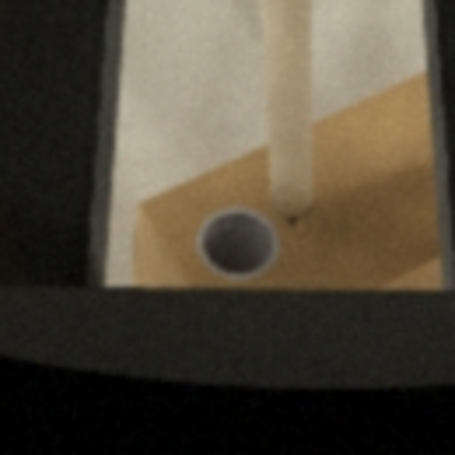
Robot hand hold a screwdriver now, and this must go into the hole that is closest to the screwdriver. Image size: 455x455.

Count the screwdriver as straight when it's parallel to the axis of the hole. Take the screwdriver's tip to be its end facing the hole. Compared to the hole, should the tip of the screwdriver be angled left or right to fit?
Left.
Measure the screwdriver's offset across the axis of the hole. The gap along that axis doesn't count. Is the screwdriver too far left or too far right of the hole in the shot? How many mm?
Right, 6.0 mm
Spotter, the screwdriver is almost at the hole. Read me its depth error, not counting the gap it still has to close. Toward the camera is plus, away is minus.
-3.1 mm
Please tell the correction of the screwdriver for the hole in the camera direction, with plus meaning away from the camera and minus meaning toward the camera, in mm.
-3.1 mm
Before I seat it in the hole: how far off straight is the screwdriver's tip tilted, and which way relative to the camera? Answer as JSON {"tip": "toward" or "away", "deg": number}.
{"tip": "away", "deg": 10.5}
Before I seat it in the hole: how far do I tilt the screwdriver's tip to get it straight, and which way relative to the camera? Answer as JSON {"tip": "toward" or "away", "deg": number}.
{"tip": "toward", "deg": 10.5}
